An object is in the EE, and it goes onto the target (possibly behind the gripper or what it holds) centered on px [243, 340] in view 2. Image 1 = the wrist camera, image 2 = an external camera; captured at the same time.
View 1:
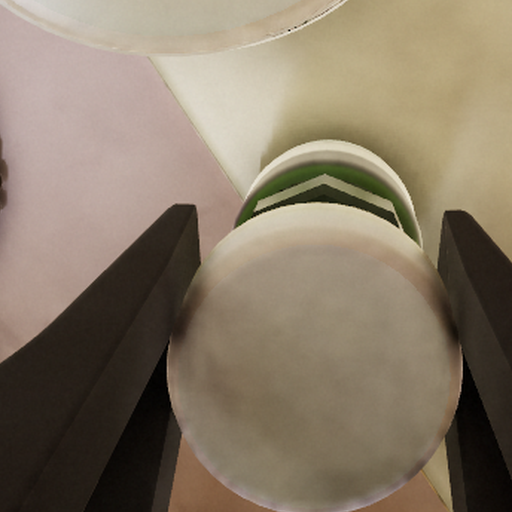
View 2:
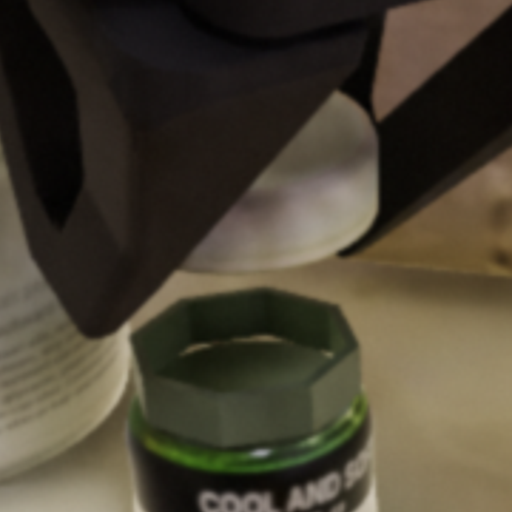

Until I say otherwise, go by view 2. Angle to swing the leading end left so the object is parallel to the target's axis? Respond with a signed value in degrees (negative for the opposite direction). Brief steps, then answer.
Leading end at (232, 203)
10 mm back along its center line: (229, 120)
If it were straight, that would be at (225, 119)
The difference has a component of 3.7 px right
At about 9.24 px/mm, that's 3.7 / 9.24 = 0.4 mm
Its back end leans asin(0.4 / 10) = 2° that way, so its leading end points left
So: -2
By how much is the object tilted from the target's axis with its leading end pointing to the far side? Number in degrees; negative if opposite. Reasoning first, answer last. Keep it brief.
If it were straight, the object would be seen about 65° from end-on
It's seen about 62° from end-on
Its back end leans 65 - 62 = 3° to the near side, so its leading end points to the far side
So: 3
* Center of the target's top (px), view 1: (323, 282)
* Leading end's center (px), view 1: (317, 337)
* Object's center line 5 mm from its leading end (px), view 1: (315, 358)
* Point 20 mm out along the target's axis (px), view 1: (318, 343)
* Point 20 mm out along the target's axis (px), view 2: (230, 181)
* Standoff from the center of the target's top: 17.5 mm
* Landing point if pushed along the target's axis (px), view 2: (243, 342)
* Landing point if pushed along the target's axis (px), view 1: (321, 284)
